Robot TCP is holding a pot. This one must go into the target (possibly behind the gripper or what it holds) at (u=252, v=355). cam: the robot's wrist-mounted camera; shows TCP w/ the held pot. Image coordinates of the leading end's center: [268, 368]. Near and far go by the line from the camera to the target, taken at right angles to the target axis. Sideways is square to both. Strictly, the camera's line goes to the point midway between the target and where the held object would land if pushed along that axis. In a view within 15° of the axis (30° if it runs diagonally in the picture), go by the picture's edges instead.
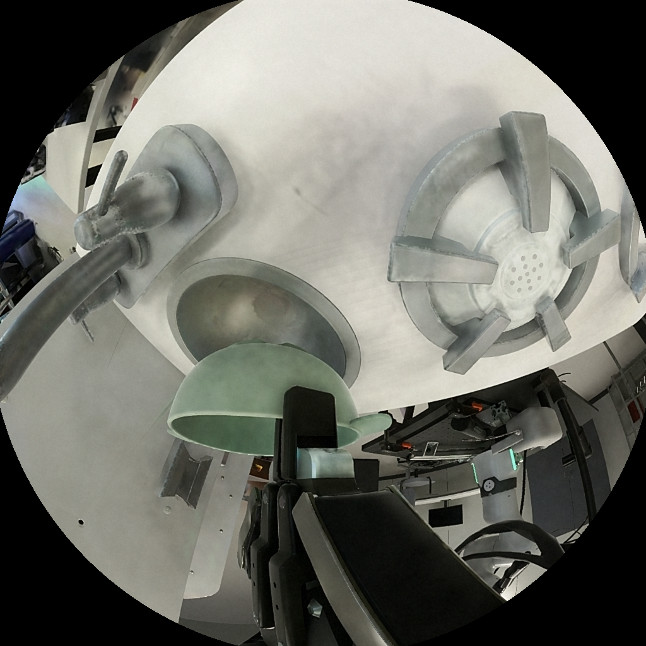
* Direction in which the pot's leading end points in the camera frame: [-0.07, -0.75, 0.65]
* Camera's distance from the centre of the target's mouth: 18.3 cm

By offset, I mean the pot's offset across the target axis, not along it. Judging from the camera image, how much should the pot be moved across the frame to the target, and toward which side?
14.3 mm toward the left

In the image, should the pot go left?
Yes

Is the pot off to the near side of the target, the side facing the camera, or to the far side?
near

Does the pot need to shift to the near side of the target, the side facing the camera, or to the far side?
far
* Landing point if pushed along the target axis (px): [272, 357]
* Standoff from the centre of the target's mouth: 10.6 mm

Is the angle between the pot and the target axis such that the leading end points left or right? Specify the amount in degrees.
Left, 15°

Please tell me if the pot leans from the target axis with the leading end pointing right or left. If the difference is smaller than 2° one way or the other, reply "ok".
Left
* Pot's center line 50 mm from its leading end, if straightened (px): [245, 430]
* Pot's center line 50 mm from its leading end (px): [264, 435]
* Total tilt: 15°
